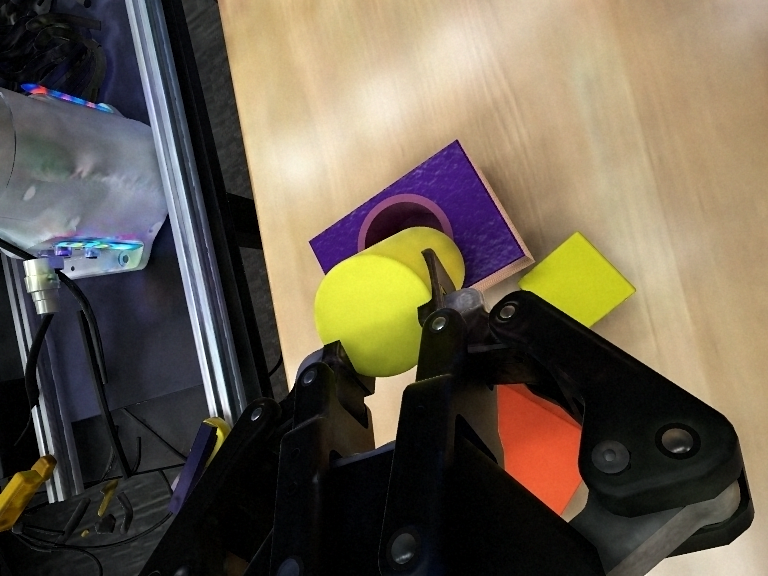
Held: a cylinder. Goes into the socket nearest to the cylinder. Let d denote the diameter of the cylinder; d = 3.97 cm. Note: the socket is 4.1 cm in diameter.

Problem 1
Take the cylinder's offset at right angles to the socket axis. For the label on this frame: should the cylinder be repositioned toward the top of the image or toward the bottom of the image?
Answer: Top
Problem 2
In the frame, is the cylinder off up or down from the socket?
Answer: down
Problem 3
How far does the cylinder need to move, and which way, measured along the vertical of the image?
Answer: 9.9 mm toward the top
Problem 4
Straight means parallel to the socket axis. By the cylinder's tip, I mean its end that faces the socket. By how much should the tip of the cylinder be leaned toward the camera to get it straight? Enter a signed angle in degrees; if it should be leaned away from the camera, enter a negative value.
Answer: 9°
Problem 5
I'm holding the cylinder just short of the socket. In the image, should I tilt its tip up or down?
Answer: Down
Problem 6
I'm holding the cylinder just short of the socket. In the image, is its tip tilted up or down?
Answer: Up
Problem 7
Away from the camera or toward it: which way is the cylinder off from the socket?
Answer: toward
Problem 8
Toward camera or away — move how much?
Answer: 13.2 mm away from the camera.
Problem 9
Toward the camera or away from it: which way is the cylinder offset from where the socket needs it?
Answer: Toward
